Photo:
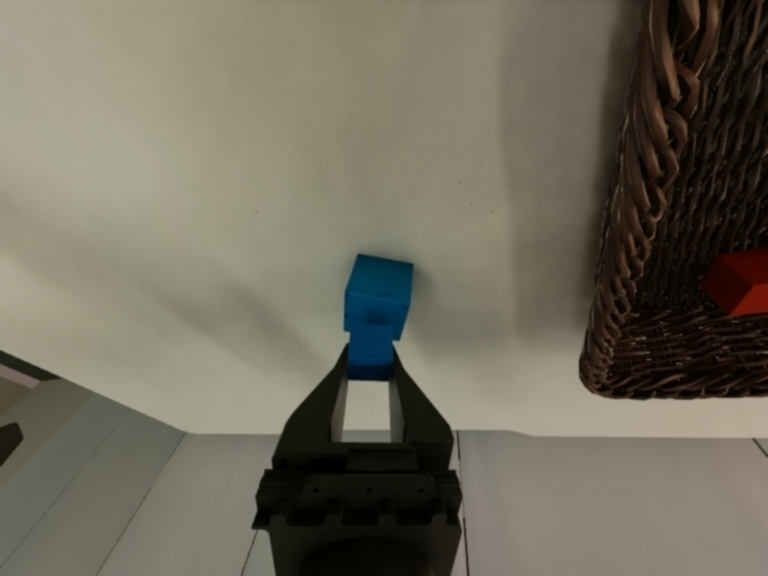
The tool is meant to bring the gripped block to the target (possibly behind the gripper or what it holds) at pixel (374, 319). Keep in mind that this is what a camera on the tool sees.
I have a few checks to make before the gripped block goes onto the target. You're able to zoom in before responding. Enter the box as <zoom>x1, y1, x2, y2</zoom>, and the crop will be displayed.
<zoom>300, 250, 460, 410</zoom>
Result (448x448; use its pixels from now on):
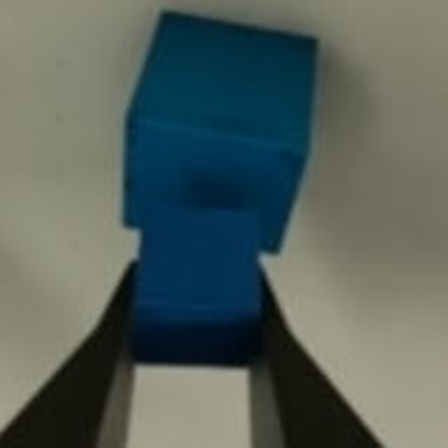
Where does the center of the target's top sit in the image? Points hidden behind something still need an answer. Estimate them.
(207, 193)
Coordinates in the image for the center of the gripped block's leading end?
(197, 240)
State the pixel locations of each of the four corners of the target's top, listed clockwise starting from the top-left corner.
(123, 117), (311, 152), (279, 258), (120, 229)
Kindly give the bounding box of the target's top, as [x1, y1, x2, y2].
[120, 117, 311, 258]
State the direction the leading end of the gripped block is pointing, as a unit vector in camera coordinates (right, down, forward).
[-0.01, -0.69, 0.72]
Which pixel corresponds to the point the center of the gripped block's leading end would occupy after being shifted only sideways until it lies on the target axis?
(197, 245)
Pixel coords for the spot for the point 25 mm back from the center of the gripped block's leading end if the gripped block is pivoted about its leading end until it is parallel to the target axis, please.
(179, 324)
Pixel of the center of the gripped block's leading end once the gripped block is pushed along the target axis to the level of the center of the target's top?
(207, 189)
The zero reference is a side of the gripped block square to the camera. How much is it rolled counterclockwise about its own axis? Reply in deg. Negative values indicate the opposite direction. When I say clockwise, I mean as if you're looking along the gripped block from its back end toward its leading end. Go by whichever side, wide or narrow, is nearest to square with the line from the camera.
-2
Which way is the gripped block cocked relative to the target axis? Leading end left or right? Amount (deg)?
Left, 8°
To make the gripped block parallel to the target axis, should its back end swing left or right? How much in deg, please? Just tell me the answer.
Left, 8°
